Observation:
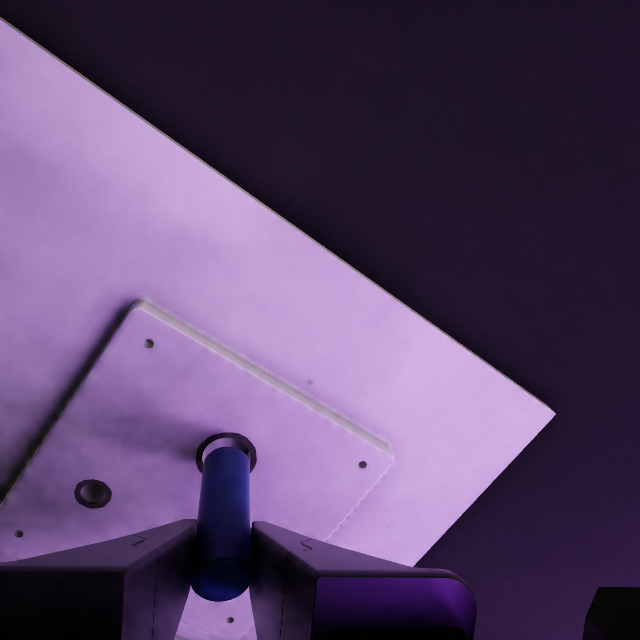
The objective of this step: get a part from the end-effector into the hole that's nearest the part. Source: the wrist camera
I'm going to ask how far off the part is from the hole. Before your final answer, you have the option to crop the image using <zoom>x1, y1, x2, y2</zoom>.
<zoom>150, 350, 390, 590</zoom>
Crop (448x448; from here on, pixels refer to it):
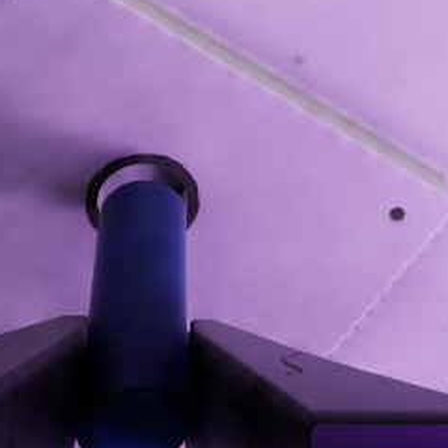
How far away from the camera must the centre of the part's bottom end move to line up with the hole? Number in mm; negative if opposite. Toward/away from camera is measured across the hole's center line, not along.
2.6
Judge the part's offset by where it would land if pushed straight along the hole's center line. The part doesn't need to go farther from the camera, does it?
Yes, it does.
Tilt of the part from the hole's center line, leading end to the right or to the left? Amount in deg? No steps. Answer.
0°
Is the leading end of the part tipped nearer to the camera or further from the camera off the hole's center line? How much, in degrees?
nearer, 1°
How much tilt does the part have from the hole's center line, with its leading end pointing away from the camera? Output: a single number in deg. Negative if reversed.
-1
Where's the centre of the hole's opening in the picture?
(142, 201)
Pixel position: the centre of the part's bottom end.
(143, 214)
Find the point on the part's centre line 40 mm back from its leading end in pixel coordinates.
(135, 381)
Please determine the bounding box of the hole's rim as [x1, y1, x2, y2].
[97, 163, 187, 238]
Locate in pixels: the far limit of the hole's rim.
(140, 238)
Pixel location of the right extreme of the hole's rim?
(187, 202)
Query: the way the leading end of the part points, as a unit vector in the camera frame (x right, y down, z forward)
[-0.13, -0.37, 0.92]
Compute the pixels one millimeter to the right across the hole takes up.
5.2
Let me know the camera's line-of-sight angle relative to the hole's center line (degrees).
35°
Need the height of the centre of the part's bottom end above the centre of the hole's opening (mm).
7.7 mm
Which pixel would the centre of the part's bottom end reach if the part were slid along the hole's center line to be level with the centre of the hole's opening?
(144, 190)
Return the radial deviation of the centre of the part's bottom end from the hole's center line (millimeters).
2.7 mm
